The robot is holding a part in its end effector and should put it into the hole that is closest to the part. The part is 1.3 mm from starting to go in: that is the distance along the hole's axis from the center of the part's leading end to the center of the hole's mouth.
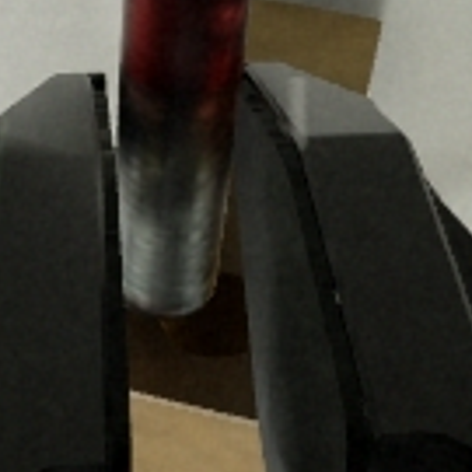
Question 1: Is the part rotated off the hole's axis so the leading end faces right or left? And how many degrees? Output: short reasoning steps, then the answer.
Leading end at (162, 284)
30 mm back along its center line: (182, 45)
If it were straight, that would be at (177, 48)
The difference has a component of 4.6 px right
At about 12.23 px/mm, that's 4.6 / 12.23 = 0.4 mm
Its rear end leans asin(0.4 / 30) = 1° that way, so its leading end points left
So: Left, 1°
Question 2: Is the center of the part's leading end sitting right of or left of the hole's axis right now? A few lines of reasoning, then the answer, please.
Leading end at (162, 284), hole at (215, 313)
Gap along the axis ≈ 1.3 mm
Pushed straight in, it lands at (162, 293)
Its miss has a component of 54.7 px left
Scale that way ≈ 10.23 px/mm
Offset = 54.7 / 10.23 = 5.3 mm
So: Left
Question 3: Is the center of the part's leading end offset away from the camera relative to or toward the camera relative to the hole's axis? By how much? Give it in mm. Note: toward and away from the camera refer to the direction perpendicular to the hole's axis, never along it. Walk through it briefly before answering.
Leading end at (162, 284), hole at (215, 313)
Gap along the axis ≈ 1.3 mm
Pushed straight in, it lands at (162, 293)
Its miss has a component of 15.9 px away from the camera
Scale that way ≈ 7.84 px/mm
Offset = 15.9 / 7.84 = 2.0 mm
So: Away, 2.0 mm
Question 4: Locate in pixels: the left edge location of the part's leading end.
(110, 279)
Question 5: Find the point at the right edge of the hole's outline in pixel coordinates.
(271, 317)
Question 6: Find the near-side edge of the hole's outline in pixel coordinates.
(211, 357)
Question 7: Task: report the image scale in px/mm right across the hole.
10.3
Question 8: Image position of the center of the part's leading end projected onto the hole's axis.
(216, 305)
